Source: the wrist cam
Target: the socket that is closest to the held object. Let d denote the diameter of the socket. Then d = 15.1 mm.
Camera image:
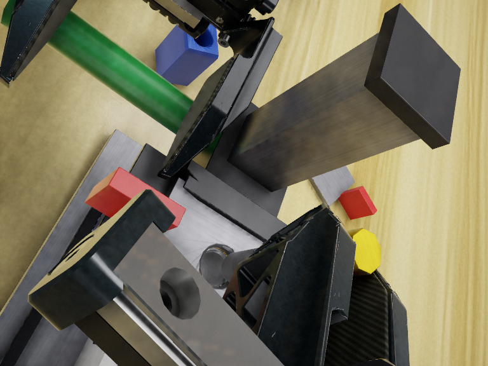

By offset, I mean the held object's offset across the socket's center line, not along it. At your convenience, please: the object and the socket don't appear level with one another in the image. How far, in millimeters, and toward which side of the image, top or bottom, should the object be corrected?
Toward the top, 1.6 mm

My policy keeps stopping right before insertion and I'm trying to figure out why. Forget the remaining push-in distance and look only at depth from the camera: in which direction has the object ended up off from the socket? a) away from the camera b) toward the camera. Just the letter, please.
a

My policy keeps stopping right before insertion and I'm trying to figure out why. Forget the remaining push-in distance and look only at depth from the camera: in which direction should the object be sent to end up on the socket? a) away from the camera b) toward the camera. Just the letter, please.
b

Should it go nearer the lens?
Yes
